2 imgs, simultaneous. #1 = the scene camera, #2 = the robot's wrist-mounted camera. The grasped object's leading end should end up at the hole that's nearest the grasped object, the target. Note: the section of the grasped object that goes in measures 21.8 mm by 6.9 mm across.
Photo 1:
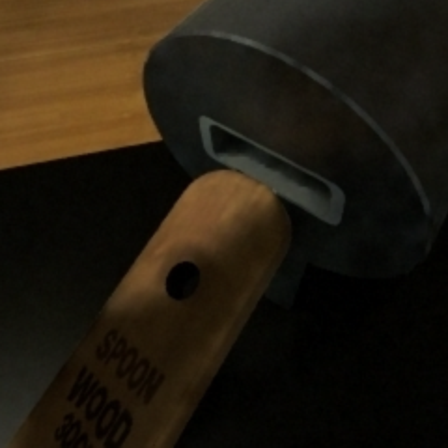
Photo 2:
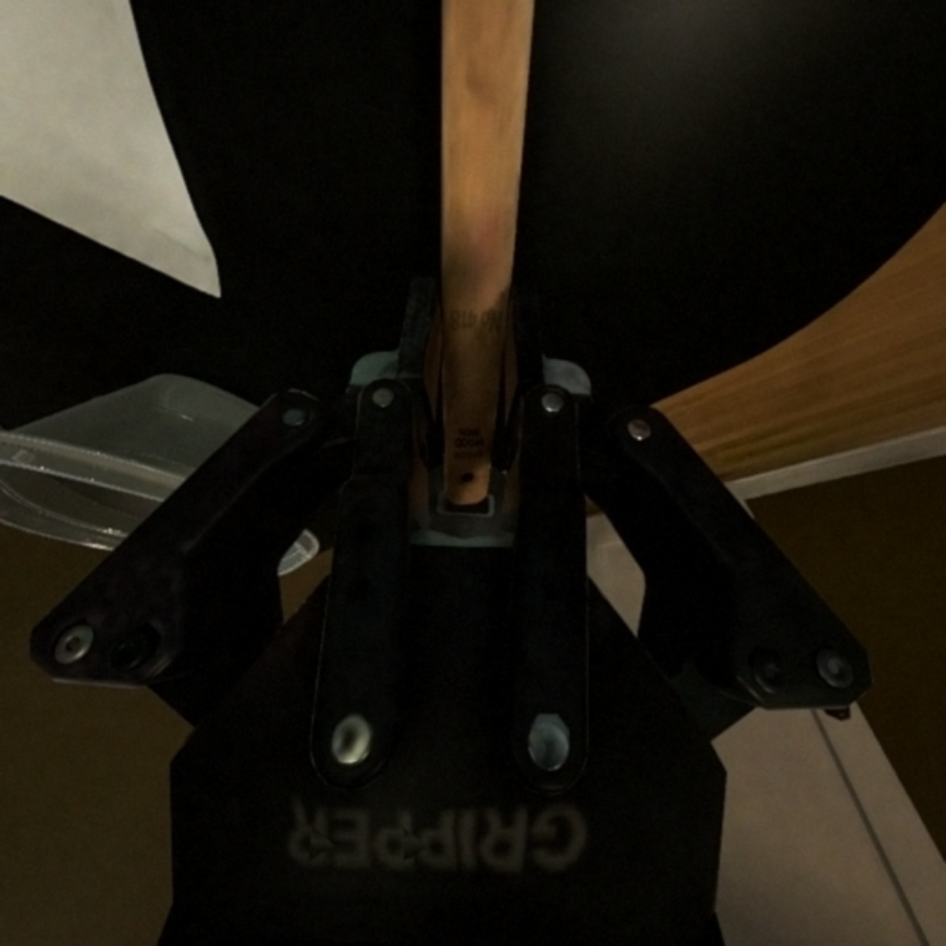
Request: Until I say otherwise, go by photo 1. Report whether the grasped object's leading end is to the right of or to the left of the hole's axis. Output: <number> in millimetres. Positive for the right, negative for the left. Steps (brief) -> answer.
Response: Leading end at (257, 183), hole at (267, 169)
Gap along the axis ≈ 3.5 mm
Pushed straight in, it lands at (267, 169)
Its miss has a component of 0.2 px to the right
Scale that way ≈ 5.37 px/mm
Offset = 0.2 / 5.37 = 0.0 mm
=> 0.0
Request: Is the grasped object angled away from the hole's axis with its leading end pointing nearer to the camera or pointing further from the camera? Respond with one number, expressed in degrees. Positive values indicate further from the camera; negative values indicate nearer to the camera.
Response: -11
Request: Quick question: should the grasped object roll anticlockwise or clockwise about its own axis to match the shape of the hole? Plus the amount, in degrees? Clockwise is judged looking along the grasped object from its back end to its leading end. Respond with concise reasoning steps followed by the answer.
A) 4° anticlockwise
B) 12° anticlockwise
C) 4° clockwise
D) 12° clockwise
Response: Across its leading end, its midline runs from (229, 169) to (287, 197)
Matched to the hole, that would run from (227, 166) to (288, 201)
So it's rolled about 12° anticlockwise
=> D
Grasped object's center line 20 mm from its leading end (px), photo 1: (193, 280)
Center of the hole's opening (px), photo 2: (465, 503)
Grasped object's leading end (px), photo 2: (465, 500)
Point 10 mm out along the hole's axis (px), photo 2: (466, 494)
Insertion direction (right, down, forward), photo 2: [-0.04, 0.56, 0.83]
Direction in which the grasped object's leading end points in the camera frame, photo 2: [-0.05, 0.72, 0.69]
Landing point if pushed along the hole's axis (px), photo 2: (465, 503)
